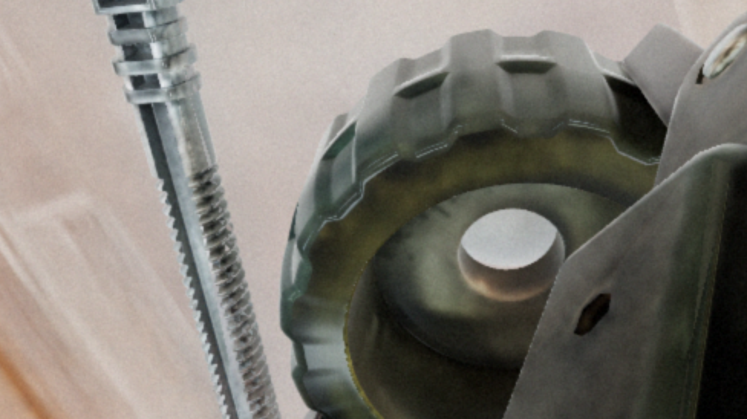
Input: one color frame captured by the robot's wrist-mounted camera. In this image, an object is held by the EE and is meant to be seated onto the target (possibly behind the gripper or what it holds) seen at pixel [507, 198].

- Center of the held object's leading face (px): [507, 223]
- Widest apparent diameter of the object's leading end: 404 px
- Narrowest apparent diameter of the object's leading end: 354 px
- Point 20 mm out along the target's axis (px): [503, 256]
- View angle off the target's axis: 22°
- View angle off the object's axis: 28°
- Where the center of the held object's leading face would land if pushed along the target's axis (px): [507, 215]
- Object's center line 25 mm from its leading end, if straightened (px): [501, 306]

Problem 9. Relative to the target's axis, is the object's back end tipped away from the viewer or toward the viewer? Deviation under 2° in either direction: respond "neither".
Away

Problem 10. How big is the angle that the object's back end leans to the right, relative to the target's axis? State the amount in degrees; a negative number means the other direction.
5

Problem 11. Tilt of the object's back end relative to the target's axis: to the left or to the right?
Right

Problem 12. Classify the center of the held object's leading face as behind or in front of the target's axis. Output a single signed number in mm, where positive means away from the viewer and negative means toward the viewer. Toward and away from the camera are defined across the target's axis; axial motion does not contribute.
2.8
